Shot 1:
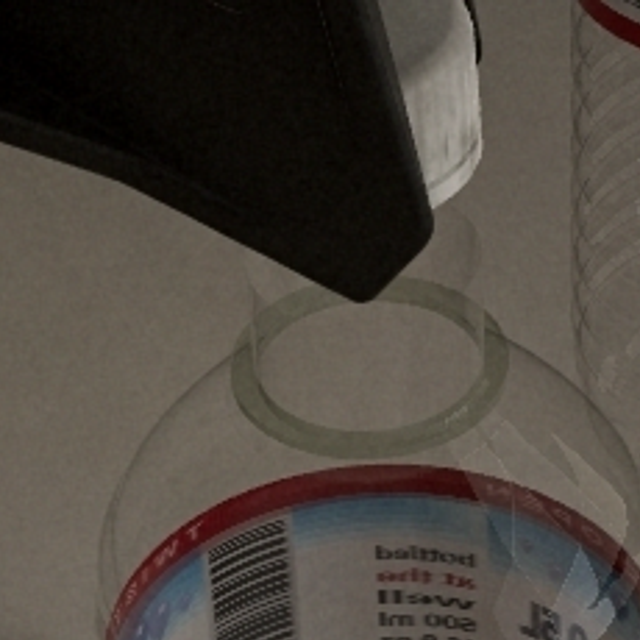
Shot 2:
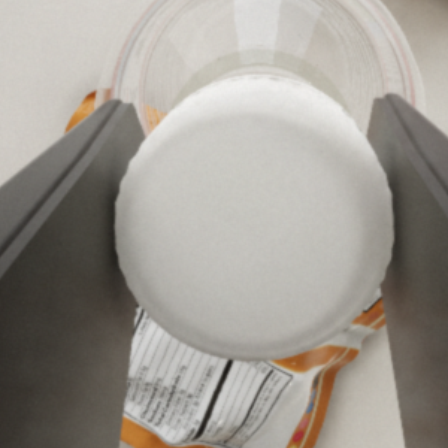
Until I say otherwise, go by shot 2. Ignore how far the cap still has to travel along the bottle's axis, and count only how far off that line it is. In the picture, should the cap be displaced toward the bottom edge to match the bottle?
No

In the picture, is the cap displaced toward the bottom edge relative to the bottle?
Yes

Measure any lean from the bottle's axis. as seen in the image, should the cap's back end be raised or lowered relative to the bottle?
it should be raised.

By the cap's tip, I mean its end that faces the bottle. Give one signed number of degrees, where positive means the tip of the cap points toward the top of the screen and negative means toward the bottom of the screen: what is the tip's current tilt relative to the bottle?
2

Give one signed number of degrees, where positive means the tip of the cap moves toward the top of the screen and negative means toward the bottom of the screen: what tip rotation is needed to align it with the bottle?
-2
